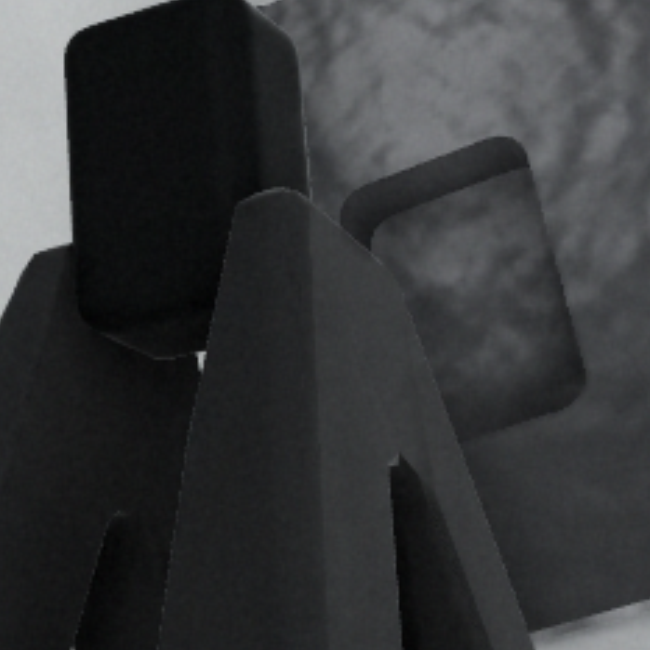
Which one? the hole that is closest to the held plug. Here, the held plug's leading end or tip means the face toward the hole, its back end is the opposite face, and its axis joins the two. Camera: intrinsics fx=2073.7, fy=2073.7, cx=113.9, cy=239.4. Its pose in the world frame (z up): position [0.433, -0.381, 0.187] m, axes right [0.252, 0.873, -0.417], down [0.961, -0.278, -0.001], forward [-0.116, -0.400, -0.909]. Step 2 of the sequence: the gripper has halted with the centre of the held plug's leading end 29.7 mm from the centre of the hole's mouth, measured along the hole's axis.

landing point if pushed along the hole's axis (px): (411, 354)
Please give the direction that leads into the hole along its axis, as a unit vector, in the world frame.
[0.37, 0.00, -0.93]
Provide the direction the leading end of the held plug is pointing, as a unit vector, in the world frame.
[0.30, 0.04, -0.95]
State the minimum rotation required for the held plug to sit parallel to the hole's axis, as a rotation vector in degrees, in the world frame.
[-2, -4, -1]
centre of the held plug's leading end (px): (230, 201)
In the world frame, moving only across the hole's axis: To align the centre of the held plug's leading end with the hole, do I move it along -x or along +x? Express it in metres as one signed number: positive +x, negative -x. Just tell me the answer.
-0.003
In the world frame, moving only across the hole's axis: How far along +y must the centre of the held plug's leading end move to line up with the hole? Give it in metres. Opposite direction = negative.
0.004
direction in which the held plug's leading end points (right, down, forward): [0.51, 0.28, 0.82]
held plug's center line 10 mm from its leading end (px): (147, 149)
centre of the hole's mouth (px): (456, 292)
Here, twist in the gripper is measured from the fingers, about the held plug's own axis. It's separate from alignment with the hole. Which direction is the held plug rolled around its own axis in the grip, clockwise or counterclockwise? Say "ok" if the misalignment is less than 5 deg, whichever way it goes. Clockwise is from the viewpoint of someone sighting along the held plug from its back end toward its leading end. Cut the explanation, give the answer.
ok
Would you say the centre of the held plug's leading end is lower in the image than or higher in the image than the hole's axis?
lower
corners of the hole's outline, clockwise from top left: (334, 196), (519, 126), (593, 400), (392, 464)
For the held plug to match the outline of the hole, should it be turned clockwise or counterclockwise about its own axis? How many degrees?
counterclockwise, 8 deg
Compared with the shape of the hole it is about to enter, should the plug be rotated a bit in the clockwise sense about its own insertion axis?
No
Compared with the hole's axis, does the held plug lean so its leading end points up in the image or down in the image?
up
